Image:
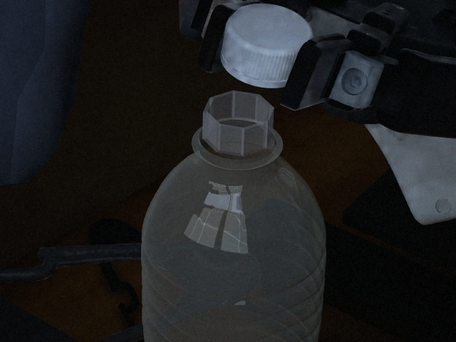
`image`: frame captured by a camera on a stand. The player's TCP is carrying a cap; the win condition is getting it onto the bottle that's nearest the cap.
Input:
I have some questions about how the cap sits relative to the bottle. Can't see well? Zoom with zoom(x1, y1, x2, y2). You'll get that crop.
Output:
zoom(170, 0, 380, 210)
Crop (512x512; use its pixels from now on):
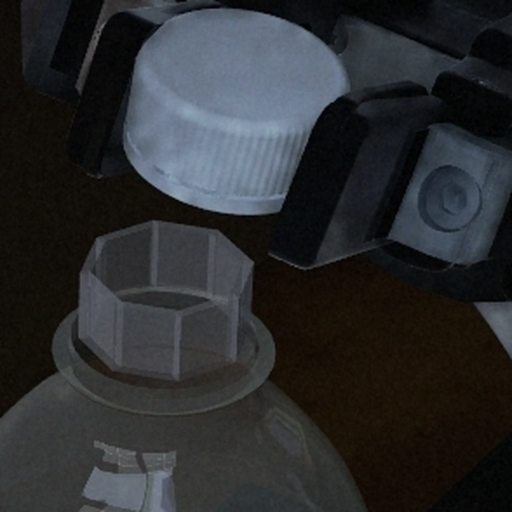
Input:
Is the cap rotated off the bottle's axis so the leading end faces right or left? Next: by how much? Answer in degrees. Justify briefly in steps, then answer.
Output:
Leading end at (228, 151)
10 mm back along its center line: (240, 90)
If it were straight, that would be at (231, 86)
The difference has a component of 8.6 px right
At about 7.59 px/mm, that's 8.6 / 7.59 = 1.1 mm
Its rear end leans asin(1.1 / 10) = 6° that way, so its leading end points left
=> 6 deg left
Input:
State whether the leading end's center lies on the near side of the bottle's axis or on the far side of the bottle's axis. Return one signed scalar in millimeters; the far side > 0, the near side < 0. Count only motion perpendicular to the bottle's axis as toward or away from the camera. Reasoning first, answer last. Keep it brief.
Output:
Leading end at (228, 151), bottle at (166, 267)
Gap along the axis ≈ 12.3 mm
Pushed straight on, it lands at (224, 228)
Its miss has a component of 41.2 px to the far side
Scale that way ≈ 4.06 px/mm
Offset = 41.2 / 4.06 = 10.1 mm
=> 10.1
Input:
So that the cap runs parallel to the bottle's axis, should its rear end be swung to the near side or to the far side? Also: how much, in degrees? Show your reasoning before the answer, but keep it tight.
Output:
If it were straight, the cap would be seen about 58° from end-on
It's seen about 55° from end-on
Its rear end leans 58 - 55 = 3° to the near side, so its leading end points to the far side
=> 3 deg to the far side
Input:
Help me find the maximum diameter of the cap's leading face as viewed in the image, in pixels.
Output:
214
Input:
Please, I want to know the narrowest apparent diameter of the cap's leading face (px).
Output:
123
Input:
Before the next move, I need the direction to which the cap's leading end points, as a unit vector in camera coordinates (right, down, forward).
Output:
[-0.14, 0.76, 0.64]
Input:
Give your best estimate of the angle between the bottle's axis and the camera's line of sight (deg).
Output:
57
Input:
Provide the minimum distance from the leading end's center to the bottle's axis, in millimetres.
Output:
12.6
